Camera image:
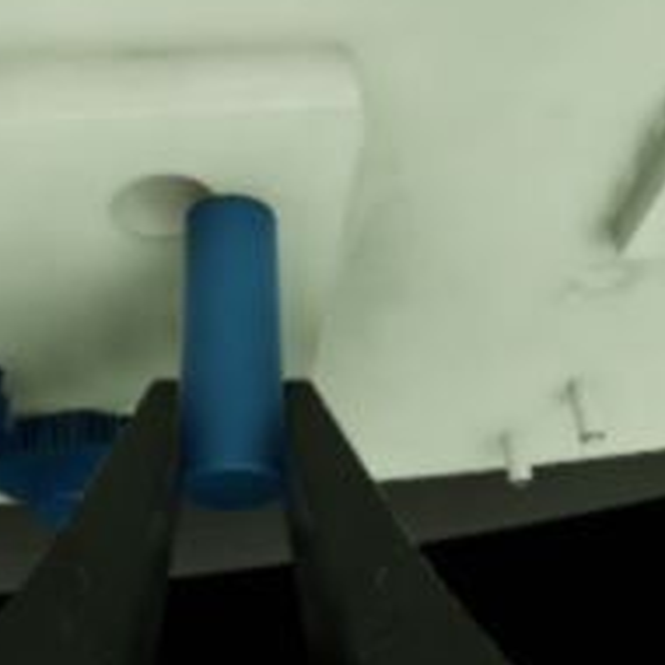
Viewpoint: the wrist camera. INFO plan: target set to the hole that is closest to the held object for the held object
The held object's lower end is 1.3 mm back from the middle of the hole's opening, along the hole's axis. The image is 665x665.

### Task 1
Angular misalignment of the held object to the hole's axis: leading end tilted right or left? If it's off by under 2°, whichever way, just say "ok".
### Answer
Right

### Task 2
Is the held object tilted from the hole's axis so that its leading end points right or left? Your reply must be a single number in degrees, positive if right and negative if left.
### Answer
4

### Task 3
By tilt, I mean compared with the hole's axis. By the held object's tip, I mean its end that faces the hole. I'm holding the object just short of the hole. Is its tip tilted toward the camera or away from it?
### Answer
Away from the camera.

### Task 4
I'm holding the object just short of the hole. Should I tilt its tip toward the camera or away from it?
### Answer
Toward the camera.

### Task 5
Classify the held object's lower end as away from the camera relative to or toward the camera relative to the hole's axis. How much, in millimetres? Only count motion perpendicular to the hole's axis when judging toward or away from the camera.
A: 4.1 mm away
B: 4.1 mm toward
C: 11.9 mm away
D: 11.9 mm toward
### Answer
A

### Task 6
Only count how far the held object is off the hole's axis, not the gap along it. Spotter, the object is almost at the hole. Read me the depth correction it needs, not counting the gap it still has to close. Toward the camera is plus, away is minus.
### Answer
+4.1 mm
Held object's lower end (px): [230, 222]
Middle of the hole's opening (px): [165, 206]
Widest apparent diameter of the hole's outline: 102 px
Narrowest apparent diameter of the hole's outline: 60 px
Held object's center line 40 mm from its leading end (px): [231, 432]
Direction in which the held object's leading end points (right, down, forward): [-0.03, -0.81, 0.59]
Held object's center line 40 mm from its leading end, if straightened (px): [249, 441]
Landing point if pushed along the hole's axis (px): [230, 216]
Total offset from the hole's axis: 11.7 mm
